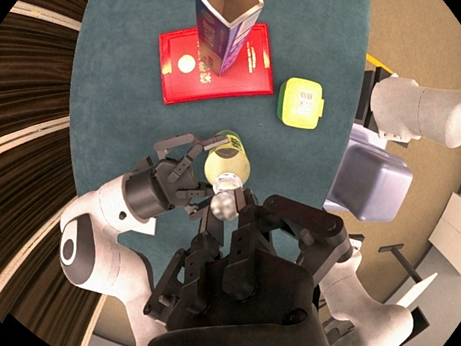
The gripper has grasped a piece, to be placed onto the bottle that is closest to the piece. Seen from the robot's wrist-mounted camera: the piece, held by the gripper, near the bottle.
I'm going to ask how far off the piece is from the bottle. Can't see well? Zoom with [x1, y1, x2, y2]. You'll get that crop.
[180, 160, 280, 260]
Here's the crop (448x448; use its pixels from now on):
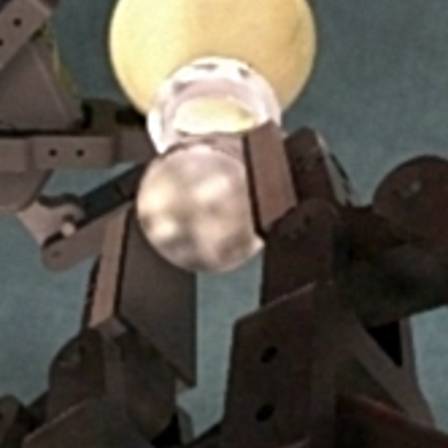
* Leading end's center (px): [216, 195]
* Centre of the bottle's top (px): [215, 141]
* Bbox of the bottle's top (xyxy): [161, 93, 268, 187]
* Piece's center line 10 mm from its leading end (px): [205, 206]
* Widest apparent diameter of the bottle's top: 107 px
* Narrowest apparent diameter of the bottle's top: 93 px
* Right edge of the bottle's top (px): [268, 139]
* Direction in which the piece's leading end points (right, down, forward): [0.21, -0.05, 0.98]
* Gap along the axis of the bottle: 24.0 mm
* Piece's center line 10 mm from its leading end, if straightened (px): [217, 222]

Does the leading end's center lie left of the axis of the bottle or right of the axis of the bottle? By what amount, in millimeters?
Left, 0.3 mm

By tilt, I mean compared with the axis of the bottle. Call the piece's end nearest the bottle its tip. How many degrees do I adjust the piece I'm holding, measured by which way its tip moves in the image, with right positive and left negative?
-13°

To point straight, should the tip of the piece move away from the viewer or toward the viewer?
toward

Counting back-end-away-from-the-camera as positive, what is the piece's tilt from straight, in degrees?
-20 degrees
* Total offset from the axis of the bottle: 0.4 mm
